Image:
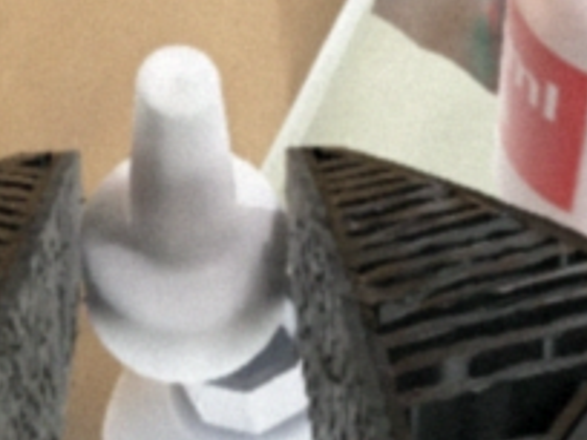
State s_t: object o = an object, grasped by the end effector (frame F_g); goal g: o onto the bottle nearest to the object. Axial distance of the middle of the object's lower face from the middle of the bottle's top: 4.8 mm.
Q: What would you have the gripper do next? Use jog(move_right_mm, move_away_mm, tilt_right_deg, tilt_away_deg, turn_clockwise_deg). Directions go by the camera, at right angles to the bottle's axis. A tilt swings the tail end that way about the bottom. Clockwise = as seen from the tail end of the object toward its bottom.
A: jog(4.2, -2.6, -5, 5, 0)
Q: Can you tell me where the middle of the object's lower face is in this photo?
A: [186, 291]
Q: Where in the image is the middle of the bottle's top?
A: [239, 324]
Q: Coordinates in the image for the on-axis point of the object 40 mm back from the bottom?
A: [178, 90]
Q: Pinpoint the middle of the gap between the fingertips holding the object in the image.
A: [185, 189]
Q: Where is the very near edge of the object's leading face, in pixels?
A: [209, 384]
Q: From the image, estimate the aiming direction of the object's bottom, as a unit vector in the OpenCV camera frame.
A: [-0.07, 0.45, 0.89]
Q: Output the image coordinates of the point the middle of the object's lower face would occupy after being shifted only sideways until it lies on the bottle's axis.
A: [234, 303]
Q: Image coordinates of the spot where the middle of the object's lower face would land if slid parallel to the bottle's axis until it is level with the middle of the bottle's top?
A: [192, 312]
